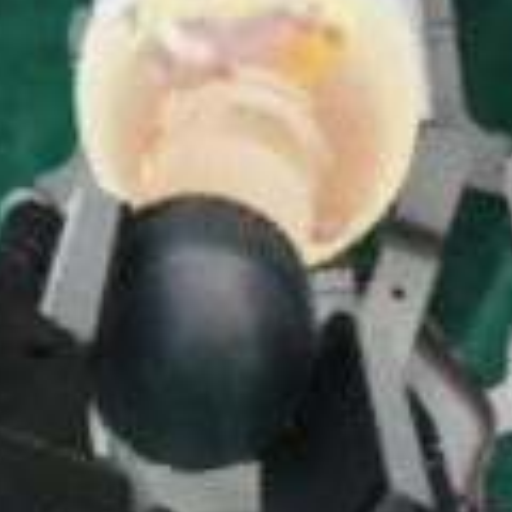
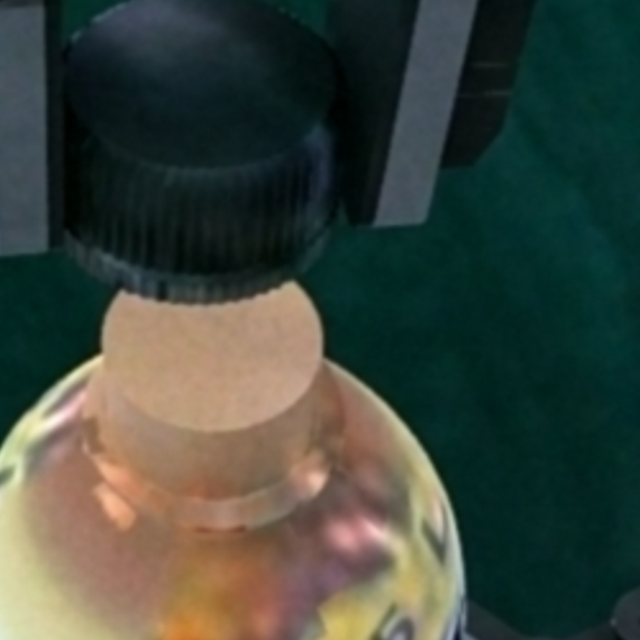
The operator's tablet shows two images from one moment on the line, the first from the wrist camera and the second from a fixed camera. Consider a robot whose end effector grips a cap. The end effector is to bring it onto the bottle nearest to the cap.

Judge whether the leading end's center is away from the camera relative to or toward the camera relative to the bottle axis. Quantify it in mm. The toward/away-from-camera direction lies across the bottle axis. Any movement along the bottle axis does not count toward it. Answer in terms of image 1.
away, 0.4 mm

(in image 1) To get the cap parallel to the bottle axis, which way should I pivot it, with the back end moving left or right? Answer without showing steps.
left

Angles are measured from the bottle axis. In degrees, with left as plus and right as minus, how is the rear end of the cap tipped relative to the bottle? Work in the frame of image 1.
-6°

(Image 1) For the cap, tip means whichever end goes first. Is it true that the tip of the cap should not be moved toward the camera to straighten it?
No

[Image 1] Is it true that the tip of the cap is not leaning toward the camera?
Yes
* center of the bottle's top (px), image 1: (228, 217)
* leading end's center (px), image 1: (195, 305)
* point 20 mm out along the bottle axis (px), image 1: (218, 279)
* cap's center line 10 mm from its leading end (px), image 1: (198, 338)
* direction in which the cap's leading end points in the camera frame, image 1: [-0.01, -0.12, 0.99]
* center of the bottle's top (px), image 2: (211, 338)
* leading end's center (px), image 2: (191, 200)
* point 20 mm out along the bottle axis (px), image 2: (210, 232)
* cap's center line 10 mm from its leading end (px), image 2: (195, 128)
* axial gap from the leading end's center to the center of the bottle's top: 27.4 mm
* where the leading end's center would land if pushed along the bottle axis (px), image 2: (194, 348)
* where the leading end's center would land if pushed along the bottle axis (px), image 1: (212, 217)
